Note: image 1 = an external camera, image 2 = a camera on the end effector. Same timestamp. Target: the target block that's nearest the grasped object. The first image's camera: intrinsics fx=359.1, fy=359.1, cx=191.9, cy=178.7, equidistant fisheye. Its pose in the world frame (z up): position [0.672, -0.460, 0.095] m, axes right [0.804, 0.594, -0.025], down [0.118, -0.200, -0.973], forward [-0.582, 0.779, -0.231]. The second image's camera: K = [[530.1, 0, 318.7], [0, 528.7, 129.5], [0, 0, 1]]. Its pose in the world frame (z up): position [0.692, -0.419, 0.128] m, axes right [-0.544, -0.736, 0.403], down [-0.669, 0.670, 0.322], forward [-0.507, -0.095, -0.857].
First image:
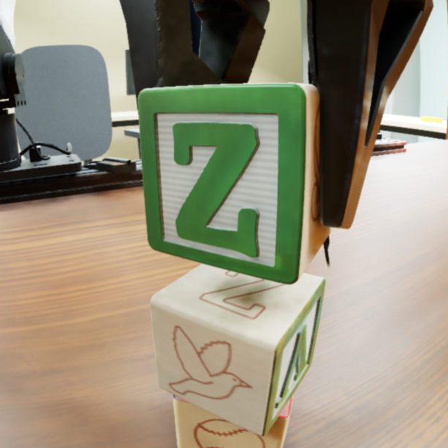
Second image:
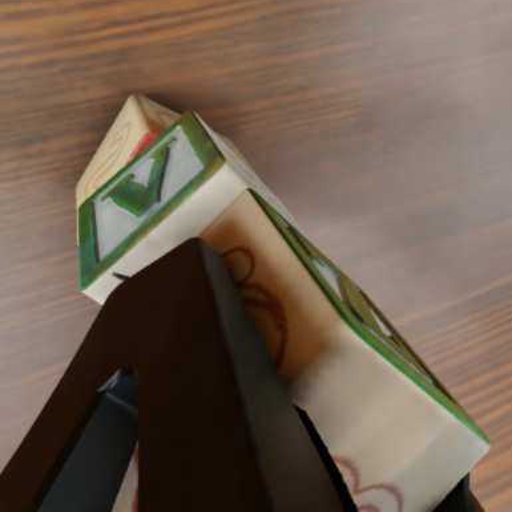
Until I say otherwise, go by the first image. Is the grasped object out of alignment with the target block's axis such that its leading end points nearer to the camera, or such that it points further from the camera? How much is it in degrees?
Further, 1°

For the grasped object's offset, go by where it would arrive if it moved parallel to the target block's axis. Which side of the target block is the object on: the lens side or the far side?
the lens side

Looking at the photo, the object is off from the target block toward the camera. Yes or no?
Yes
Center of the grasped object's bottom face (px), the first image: (251, 237)
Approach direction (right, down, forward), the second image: [-0.40, -0.32, 0.86]
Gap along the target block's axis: 13 mm
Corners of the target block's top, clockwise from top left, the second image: (77, 293), (226, 161), (331, 267), (211, 381)
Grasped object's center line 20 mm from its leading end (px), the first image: (251, 140)
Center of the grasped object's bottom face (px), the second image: (236, 317)
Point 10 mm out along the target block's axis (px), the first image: (244, 247)
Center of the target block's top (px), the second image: (218, 279)
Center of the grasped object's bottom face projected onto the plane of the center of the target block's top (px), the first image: (249, 292)
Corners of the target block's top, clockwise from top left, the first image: (147, 296), (220, 249), (327, 275), (278, 345)
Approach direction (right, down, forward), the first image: [0.02, 0.97, 0.23]

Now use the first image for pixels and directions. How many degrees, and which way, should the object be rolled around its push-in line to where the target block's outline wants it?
2° clockwise.
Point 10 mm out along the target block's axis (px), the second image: (233, 316)
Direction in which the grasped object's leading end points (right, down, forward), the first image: [0.04, 0.97, 0.24]
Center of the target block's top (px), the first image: (243, 287)
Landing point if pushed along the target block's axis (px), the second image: (215, 267)

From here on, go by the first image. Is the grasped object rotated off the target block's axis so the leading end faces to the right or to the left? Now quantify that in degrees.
Right, 1°

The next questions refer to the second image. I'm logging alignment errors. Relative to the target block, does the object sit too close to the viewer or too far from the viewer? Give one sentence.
It sits too close to the viewer.
